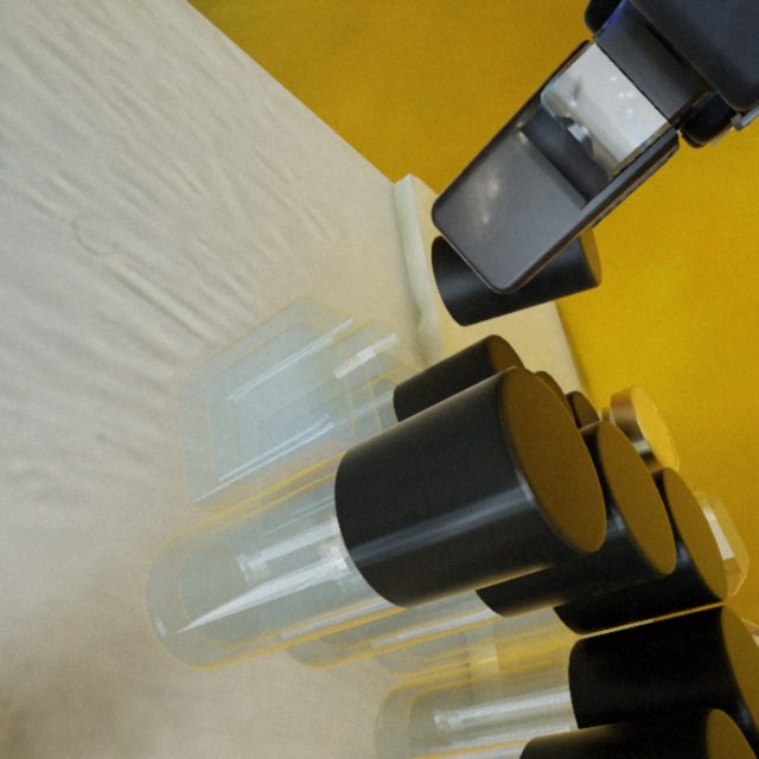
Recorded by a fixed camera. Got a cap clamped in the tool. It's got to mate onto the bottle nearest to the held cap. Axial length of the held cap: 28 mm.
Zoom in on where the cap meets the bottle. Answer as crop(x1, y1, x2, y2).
crop(290, 110, 620, 440)
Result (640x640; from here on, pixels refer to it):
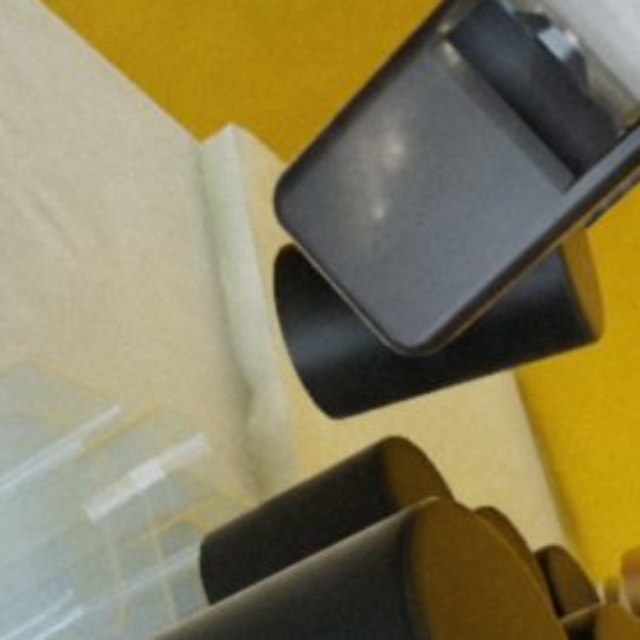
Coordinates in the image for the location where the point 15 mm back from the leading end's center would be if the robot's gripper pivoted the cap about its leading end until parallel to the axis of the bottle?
(437, 258)
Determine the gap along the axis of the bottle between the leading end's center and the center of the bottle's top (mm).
20.3 mm
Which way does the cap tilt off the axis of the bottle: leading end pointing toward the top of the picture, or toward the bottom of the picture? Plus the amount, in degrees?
up, 11.9°
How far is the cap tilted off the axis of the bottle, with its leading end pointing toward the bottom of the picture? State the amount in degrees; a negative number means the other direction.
-11.9
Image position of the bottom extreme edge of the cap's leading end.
(344, 417)
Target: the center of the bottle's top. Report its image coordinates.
(184, 453)
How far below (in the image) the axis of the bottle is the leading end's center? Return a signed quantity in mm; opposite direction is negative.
-4.1
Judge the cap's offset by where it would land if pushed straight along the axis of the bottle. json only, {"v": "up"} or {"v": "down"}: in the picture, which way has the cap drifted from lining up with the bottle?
{"v": "up"}
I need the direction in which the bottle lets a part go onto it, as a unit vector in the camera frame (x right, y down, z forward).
[-0.75, 0.41, 0.51]
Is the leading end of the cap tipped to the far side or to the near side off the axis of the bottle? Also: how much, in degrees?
near side, 1.4°
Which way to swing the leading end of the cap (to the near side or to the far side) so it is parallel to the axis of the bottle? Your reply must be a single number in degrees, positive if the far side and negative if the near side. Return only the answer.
+1.4
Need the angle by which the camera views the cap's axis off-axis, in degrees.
70.5°
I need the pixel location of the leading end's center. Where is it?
(315, 332)
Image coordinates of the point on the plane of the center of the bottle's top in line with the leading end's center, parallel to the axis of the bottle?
(170, 419)
